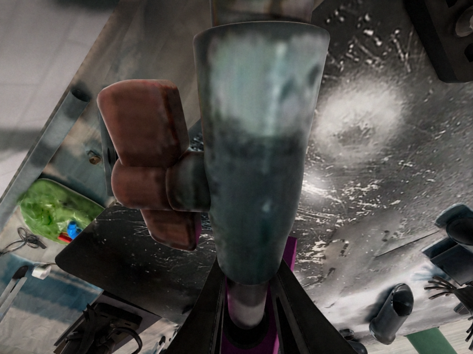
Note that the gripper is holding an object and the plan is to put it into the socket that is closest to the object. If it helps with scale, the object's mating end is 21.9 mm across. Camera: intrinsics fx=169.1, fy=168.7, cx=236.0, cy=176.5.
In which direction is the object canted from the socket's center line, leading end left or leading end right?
Left
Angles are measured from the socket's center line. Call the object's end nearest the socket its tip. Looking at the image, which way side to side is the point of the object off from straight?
Left
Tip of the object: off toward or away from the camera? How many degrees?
Away, 3°
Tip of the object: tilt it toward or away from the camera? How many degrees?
Toward, 3°
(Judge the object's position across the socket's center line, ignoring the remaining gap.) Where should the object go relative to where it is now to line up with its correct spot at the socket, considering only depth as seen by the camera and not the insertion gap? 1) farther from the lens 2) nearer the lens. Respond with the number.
2
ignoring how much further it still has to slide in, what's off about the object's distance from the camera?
it's too far
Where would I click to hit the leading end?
[246, 307]
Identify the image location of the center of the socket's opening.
[245, 317]
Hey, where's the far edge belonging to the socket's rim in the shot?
[241, 295]
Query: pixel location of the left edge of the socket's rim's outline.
[224, 321]
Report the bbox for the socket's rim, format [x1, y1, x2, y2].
[224, 295, 265, 344]
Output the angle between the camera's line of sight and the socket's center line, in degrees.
23 degrees
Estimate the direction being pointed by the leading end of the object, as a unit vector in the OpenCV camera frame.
[0.01, 0.87, 0.50]
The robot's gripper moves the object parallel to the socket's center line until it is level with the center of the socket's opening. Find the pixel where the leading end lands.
[246, 310]
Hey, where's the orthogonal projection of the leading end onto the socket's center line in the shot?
[244, 314]
